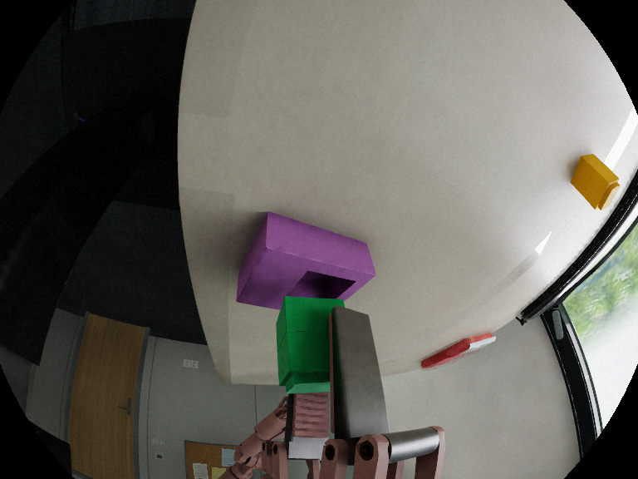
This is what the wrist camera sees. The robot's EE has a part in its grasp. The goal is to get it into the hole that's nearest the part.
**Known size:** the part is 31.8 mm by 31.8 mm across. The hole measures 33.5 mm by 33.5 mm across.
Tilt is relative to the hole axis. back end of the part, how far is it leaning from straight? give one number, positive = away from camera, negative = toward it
-4°
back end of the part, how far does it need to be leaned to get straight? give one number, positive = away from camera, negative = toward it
+4°
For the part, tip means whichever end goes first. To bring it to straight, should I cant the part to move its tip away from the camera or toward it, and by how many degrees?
Tip toward the camera, 4°
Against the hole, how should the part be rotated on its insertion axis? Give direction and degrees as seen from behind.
Clockwise 13°
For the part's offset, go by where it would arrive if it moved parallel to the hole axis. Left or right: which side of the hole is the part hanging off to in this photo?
left
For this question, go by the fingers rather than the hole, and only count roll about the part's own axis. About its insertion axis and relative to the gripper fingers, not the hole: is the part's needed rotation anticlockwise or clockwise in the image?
clockwise
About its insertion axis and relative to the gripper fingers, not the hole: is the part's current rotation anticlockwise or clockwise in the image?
anticlockwise
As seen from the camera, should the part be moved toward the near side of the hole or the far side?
far
